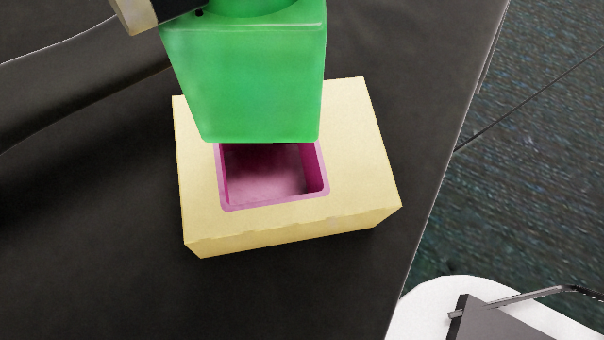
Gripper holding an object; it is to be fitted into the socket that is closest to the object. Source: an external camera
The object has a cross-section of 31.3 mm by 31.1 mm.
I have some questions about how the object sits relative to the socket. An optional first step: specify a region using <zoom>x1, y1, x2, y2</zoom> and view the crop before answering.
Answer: <zoom>150, 0, 440, 290</zoom>
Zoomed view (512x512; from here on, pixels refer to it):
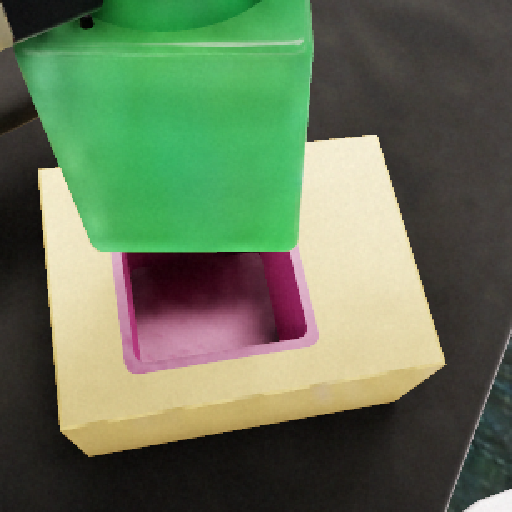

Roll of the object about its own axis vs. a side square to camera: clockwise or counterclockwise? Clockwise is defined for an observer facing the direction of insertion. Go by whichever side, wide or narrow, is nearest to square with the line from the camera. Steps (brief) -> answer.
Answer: Across its bottom, its midline runs from (103, 176) to (295, 175)
Square to the camera, that would run from (102, 187) to (294, 164)
So it's rolled about 8° clockwise
Answer: clockwise

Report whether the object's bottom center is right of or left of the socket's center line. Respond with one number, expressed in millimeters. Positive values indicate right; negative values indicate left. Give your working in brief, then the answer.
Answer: Bottom at (199, 175), socket at (209, 269)
Gap along the axis ≈ 30.4 mm
Pushed straight in, it lands at (198, 255)
Its miss has a component of 12.5 px left
Scale that way ≈ 4.89 px/mm
Offset = 12.5 / 4.89 = 2.6 mm
Answer: -2.6

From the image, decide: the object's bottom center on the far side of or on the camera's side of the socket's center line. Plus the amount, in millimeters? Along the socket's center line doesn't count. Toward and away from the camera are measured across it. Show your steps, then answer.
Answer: Bottom at (199, 175), socket at (209, 269)
Gap along the axis ≈ 30.4 mm
Pushed straight in, it lands at (198, 255)
Its miss has a component of 13.3 px away from the camera
Scale that way ≈ 4.43 px/mm
Offset = 13.3 / 4.43 = 3.0 mm
Answer: 3.0 mm to the far side

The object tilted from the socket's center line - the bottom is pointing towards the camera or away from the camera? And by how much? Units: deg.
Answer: 9° towards

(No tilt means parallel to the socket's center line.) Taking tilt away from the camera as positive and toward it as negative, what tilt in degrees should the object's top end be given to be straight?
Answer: -9°

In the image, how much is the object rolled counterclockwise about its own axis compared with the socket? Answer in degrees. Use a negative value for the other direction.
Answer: -11

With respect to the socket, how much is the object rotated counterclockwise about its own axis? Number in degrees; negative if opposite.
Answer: -11

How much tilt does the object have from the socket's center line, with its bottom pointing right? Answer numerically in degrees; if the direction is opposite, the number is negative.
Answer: 6
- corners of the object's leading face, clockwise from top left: (114, 107), (293, 107), (298, 255), (90, 256)
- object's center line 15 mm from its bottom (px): (190, 104)
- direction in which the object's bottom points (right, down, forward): [0.00, 0.50, 0.86]
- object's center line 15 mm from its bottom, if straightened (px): (201, 117)
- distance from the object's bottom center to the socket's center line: 3.9 mm
